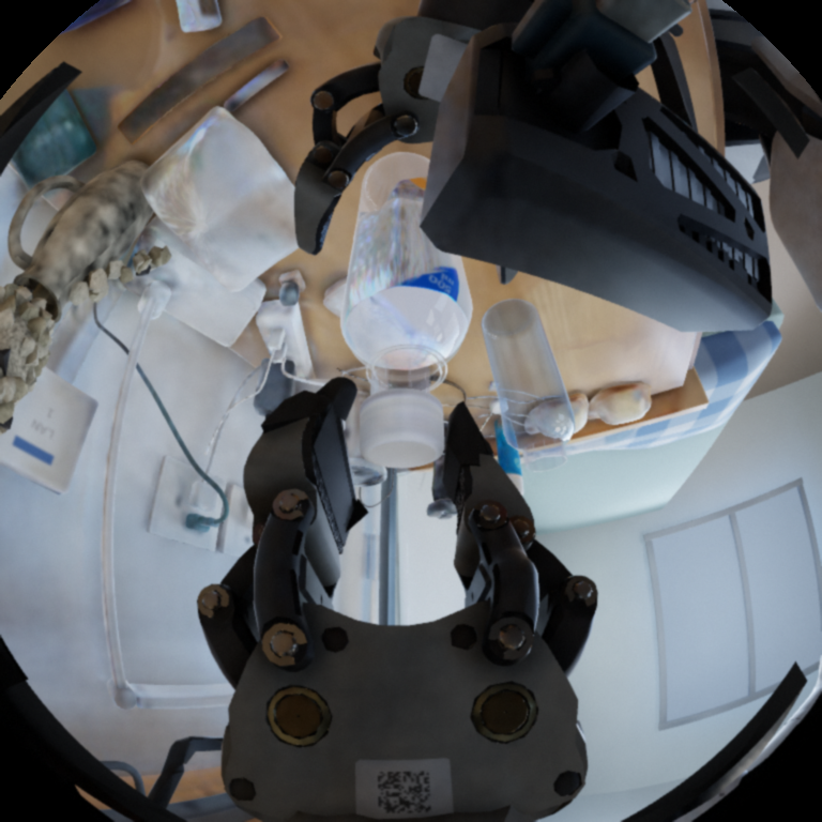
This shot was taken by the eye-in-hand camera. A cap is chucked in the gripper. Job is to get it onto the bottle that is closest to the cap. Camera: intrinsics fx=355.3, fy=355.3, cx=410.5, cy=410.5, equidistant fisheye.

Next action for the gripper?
Shift the cap 7.1 mm away from the camera. Then guide it straight on.
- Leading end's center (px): [401, 410]
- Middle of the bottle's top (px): [401, 403]
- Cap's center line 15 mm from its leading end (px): [402, 448]
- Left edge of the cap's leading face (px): [360, 410]
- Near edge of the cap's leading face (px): [401, 387]
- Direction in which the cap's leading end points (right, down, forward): [-0.03, -0.87, 0.49]
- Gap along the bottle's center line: 7.4 mm
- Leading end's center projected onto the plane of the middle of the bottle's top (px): [401, 393]
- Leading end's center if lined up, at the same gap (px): [401, 419]
